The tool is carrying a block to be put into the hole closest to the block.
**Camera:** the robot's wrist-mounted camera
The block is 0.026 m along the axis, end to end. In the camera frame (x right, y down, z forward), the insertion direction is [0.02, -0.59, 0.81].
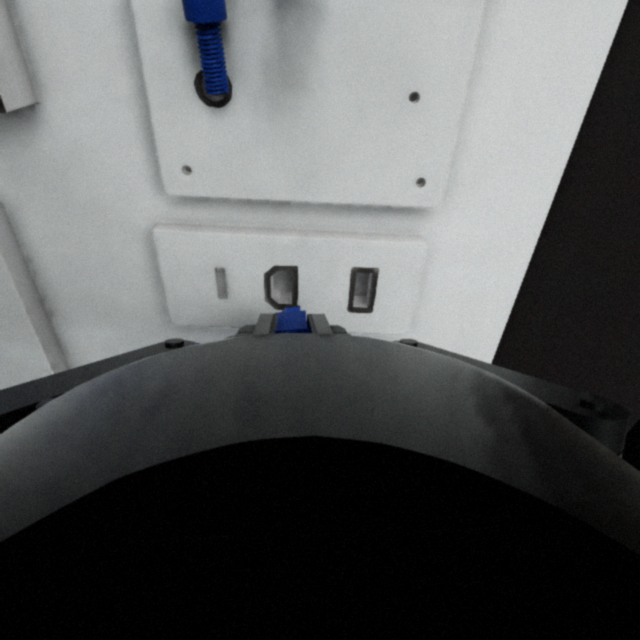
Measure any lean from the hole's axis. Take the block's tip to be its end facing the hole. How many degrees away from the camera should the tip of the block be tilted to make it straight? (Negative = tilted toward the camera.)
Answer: -11°

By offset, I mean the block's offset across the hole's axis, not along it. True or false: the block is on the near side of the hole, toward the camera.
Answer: False
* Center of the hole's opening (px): (281,288)
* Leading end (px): (292,323)
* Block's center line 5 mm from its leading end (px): (292,329)
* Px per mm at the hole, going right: 2.2
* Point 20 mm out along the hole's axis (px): (277,313)
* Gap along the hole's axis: 21.0 mm
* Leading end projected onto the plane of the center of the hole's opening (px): (295,296)
